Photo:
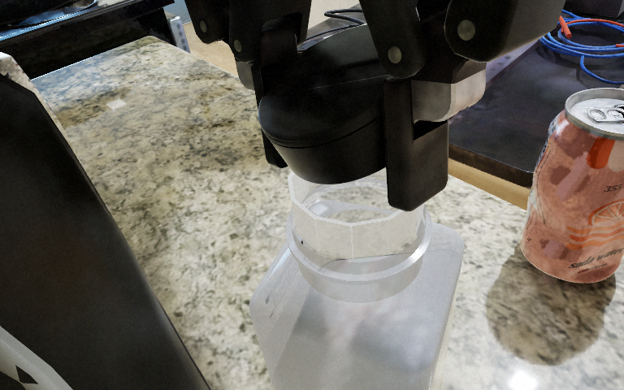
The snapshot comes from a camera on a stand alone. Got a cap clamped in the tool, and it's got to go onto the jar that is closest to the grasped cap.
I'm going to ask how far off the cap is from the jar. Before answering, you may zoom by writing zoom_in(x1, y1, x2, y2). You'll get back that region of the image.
zoom_in(190, 50, 460, 320)
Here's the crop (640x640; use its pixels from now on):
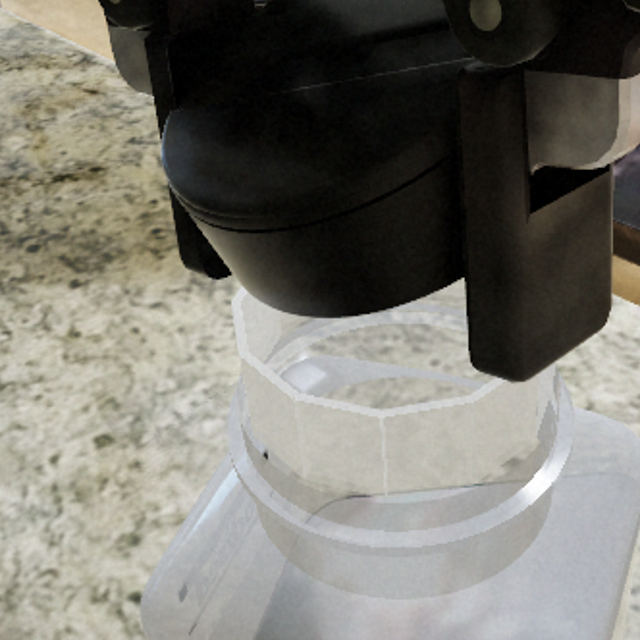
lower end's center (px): (396, 175)
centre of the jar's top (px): (391, 302)
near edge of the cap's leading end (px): (410, 306)
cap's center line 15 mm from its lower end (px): (351, 93)
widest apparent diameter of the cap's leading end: 388 px
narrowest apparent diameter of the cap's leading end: 220 px
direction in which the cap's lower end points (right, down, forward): [0.45, 0.63, 0.63]
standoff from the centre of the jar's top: 16.4 mm
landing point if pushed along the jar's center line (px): (400, 269)
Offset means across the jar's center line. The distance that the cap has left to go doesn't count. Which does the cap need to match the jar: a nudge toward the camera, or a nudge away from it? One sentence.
It needs a nudge toward the camera.
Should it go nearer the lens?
Yes
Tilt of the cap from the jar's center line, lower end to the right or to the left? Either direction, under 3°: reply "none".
right
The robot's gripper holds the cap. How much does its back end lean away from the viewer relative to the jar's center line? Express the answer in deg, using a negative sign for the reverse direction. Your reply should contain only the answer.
-5
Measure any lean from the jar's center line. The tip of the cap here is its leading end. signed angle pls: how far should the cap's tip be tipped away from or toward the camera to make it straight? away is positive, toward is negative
-5°
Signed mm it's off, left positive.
-1.5 mm
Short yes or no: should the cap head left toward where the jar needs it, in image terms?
Yes
